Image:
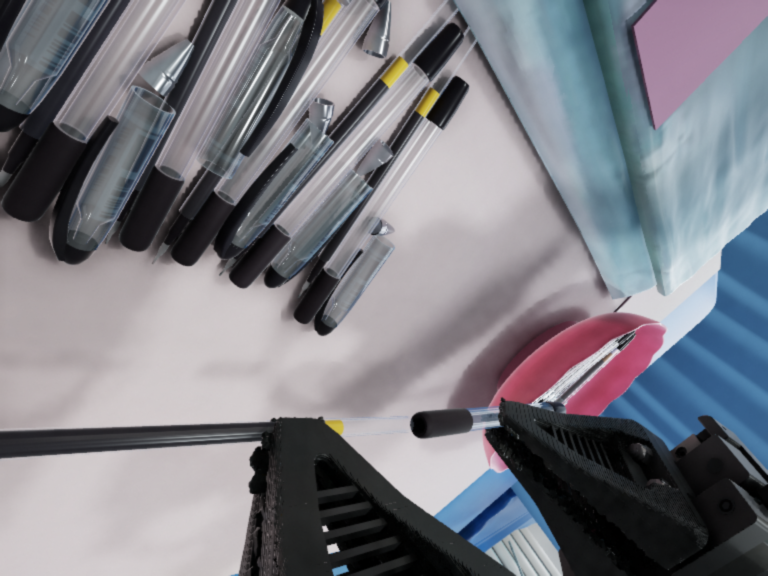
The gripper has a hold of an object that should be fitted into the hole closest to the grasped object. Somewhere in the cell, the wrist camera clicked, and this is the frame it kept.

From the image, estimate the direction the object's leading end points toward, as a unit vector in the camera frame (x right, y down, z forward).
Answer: [0.73, 0.18, 0.66]

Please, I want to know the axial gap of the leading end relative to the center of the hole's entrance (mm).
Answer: 2.4 mm

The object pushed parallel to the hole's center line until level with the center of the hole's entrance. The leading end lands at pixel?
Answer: (412, 423)

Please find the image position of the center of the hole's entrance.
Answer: (418, 425)

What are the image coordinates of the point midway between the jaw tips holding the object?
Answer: (291, 424)

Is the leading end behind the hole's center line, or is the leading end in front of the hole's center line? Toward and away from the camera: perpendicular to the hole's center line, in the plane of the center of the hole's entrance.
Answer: Behind

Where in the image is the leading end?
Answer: (408, 424)

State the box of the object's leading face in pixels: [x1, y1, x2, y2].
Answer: [402, 416, 413, 432]

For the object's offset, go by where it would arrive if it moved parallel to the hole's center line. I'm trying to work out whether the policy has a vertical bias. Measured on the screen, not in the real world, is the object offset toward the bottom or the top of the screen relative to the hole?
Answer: Top

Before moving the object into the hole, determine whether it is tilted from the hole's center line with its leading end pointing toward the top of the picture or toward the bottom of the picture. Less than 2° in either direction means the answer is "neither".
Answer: neither

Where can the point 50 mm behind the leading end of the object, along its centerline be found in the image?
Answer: (284, 430)

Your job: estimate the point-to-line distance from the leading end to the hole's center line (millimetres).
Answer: 3.0 mm
